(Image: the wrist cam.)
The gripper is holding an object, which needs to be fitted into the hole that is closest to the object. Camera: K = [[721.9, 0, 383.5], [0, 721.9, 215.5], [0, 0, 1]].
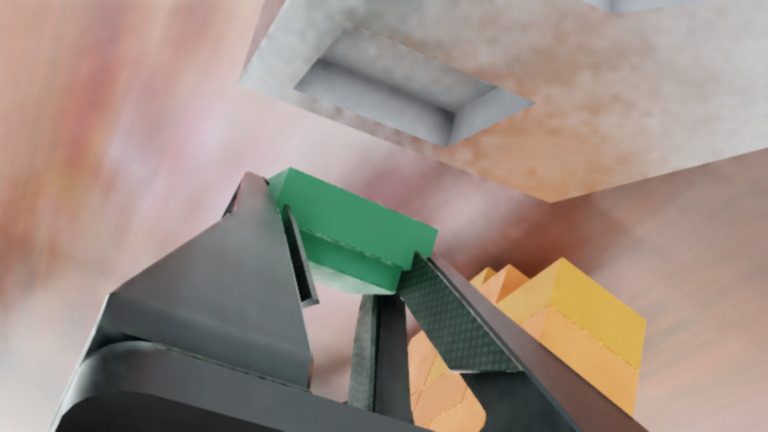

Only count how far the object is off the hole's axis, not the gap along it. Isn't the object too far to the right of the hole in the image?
No
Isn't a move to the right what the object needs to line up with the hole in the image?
Yes
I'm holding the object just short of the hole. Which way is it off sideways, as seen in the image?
Left.
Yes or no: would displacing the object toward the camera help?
Yes
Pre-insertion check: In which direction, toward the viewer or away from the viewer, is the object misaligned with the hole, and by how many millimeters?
Away from the viewer, 15.7 mm
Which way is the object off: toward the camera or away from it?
Away from the camera, 15.7 mm.
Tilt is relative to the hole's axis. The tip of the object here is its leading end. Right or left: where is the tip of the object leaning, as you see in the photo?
right
